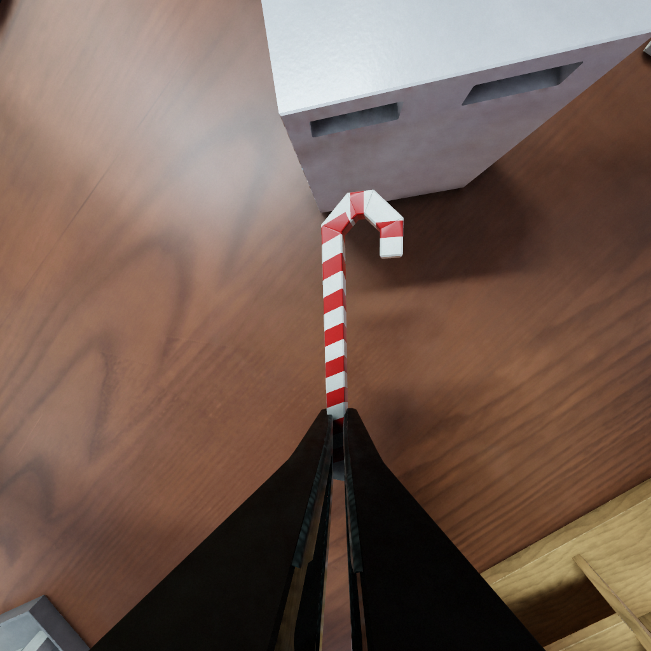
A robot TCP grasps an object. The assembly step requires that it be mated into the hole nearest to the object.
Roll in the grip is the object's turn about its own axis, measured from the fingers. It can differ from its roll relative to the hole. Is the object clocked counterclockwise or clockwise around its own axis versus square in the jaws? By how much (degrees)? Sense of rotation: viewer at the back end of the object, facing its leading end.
9 degrees counterclockwise
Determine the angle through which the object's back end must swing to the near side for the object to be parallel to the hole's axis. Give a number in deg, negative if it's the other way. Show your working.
If it were straight, the object would be seen about 73° from end-on
It's seen about 72° from end-on
Its back end leans 73 - 72 = 1° to the near side, so its leading end points to the far side
Answer: -1
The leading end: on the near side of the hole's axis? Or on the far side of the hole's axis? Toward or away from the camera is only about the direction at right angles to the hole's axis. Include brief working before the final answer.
Leading end at [361, 194], hole at [354, 120]
Gap along the axis ≈ 19.2 mm
Pushed straight in, it lands at [353, 124]
Its miss has a component of 3.5 px to the far side
Scale that way ≈ 2.05 px/mm
Offset = 3.5 / 2.05 = 1.7 mm
Answer: Far side
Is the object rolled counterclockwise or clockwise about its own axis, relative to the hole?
Counterclockwise
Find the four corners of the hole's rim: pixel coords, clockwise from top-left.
[308, 122], [404, 100], [398, 119], [312, 137]
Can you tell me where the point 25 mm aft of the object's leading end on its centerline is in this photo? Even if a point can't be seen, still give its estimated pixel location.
[361, 277]
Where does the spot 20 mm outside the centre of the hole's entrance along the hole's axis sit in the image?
[363, 195]
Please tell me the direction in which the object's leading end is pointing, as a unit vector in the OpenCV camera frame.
[-0.03, -0.99, -0.16]
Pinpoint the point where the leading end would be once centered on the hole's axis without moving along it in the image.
[362, 192]
